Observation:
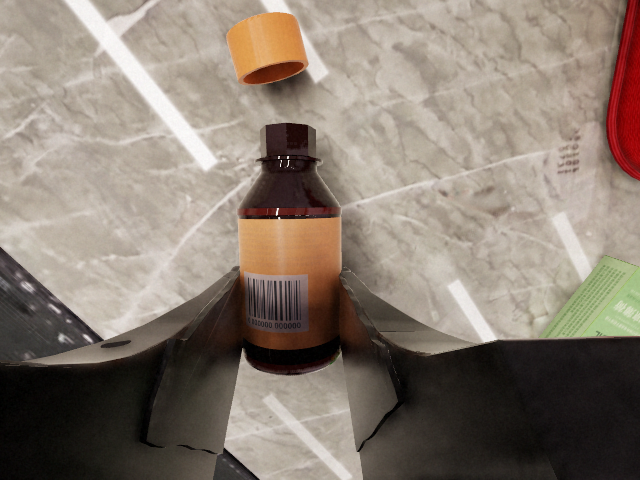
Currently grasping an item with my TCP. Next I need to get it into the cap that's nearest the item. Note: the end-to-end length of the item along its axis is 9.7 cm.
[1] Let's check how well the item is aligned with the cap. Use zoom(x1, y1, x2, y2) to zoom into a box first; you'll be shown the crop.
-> zoom(110, 0, 470, 360)
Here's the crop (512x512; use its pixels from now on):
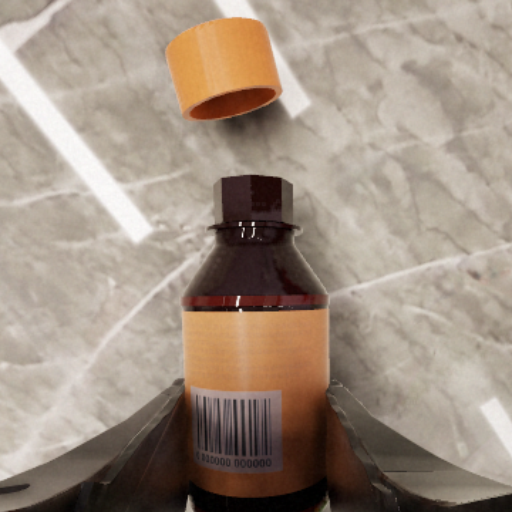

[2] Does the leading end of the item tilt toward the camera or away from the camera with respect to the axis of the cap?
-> away

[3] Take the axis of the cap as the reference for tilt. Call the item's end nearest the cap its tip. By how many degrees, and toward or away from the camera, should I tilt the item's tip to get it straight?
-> 10 degrees, toward the camera.

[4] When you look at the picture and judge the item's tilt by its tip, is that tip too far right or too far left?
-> The tip is too far right.

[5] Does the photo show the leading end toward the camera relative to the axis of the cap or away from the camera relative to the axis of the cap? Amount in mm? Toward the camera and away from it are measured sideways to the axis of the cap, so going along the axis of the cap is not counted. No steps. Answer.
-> away, 2 mm
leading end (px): [253, 183]
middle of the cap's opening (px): [232, 104]
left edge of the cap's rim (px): [189, 115]
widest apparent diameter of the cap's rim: 89 px
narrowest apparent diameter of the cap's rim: 23 px
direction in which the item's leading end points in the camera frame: [-0.01, -0.99, -0.11]
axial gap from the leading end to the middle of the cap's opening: 21 mm
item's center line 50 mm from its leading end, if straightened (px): [295, 342]
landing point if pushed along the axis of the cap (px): [232, 106]
